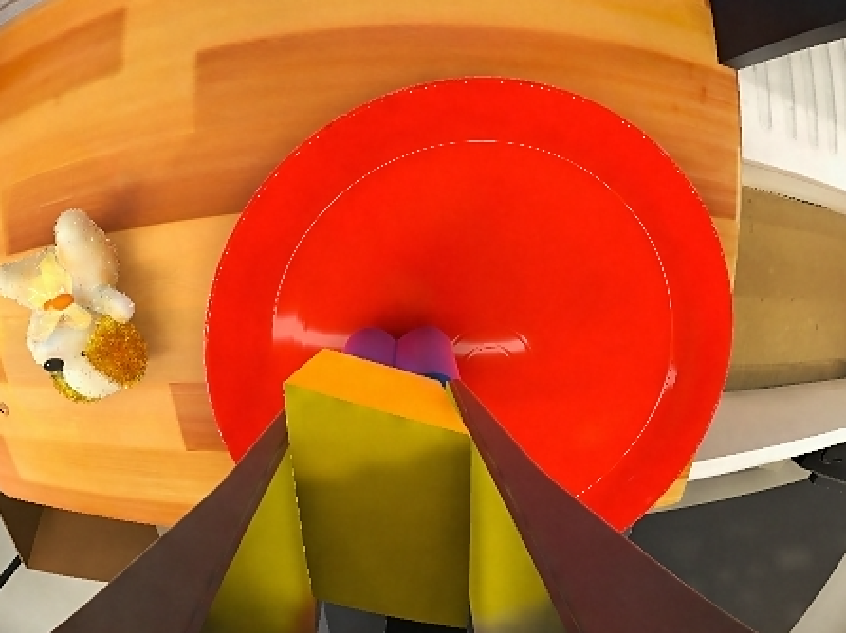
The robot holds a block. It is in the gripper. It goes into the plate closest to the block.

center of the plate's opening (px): (498, 391)
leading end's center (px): (386, 443)
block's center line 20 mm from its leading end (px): (385, 476)
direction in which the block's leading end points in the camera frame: [-0.03, -0.13, 0.99]
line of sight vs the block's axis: 20°
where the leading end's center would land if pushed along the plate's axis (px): (388, 394)
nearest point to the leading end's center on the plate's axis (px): (520, 438)
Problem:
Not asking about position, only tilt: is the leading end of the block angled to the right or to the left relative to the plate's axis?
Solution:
left
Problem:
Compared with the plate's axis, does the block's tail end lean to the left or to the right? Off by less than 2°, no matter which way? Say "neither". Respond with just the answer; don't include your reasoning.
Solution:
right
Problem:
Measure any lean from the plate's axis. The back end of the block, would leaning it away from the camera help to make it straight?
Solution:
Yes
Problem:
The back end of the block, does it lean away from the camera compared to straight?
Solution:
No
